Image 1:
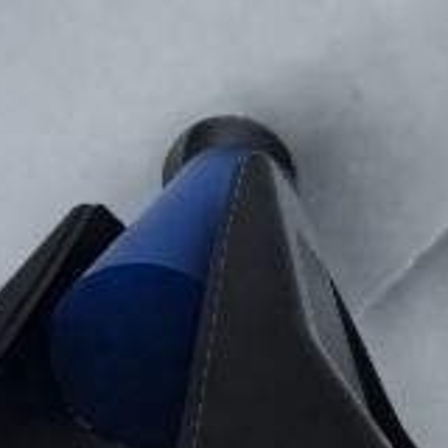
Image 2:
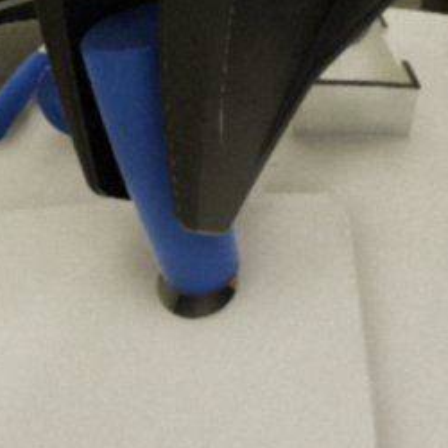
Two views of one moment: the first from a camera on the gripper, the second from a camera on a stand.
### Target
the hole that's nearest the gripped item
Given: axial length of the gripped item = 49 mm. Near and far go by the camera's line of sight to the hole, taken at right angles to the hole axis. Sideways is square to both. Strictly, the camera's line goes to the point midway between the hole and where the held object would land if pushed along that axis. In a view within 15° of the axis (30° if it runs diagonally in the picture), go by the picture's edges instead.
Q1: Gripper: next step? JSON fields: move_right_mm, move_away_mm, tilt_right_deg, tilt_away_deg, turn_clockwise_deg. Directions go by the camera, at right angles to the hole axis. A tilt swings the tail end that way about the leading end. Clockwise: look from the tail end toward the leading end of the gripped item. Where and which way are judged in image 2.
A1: {"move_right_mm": -1.9, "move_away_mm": -2.1, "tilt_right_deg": -1, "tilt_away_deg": 0, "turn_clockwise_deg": 0}
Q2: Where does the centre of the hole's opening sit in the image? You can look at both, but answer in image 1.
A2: (228, 182)
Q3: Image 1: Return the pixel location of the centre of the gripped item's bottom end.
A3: (235, 206)
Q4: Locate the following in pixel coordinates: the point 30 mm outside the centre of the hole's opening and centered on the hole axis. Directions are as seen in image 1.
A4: (182, 246)
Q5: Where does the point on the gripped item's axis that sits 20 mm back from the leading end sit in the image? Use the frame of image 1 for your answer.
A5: (207, 254)
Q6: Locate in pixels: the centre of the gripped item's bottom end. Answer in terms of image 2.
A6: (200, 263)
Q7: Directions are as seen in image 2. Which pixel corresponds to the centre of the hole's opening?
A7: (196, 280)
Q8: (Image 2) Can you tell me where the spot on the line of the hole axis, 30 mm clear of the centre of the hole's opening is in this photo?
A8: (160, 171)
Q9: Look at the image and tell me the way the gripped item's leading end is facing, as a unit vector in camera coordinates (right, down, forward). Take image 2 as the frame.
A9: [-0.05, 0.56, 0.83]
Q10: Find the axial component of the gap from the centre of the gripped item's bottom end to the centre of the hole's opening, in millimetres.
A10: 2.4
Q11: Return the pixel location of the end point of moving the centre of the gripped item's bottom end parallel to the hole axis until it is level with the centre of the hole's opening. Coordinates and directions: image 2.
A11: (202, 269)
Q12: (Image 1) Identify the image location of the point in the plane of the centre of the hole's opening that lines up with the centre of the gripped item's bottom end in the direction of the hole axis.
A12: (238, 202)
